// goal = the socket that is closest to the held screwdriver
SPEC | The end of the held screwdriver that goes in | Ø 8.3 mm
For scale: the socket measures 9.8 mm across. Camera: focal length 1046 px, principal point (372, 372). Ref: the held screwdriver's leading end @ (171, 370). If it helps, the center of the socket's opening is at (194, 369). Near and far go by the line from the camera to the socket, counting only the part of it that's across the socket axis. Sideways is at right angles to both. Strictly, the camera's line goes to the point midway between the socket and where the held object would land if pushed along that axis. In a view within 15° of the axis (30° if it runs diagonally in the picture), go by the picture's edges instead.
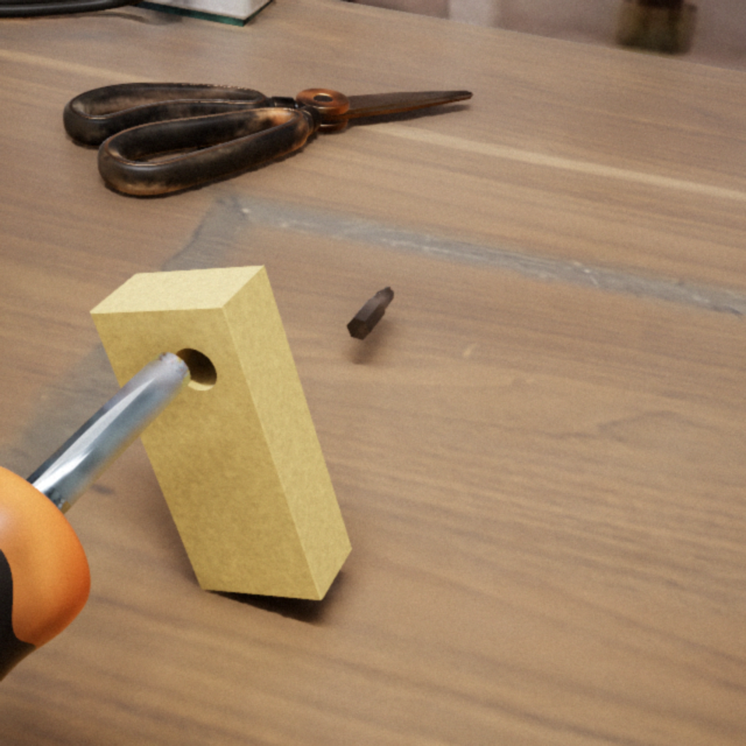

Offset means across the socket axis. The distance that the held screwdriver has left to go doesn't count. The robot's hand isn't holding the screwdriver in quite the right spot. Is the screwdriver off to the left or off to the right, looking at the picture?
It's off to the left.

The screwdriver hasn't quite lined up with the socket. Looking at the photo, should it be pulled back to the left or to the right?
It should be pulled back to the right.

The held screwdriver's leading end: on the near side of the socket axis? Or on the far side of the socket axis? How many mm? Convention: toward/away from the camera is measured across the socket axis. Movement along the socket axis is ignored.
Near side, 2.5 mm

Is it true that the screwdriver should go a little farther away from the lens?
Yes

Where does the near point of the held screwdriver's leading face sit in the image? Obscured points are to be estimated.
(182, 359)

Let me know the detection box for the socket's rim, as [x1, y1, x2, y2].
[173, 348, 216, 390]

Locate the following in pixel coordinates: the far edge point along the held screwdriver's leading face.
(161, 380)

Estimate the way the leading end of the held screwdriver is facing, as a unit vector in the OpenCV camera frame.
[0.37, -0.52, 0.77]

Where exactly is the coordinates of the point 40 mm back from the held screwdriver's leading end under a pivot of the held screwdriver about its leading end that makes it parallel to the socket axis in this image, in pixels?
(45, 496)

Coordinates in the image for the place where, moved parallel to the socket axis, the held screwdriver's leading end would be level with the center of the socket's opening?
(189, 352)

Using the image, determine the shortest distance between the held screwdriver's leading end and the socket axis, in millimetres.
4.0 mm
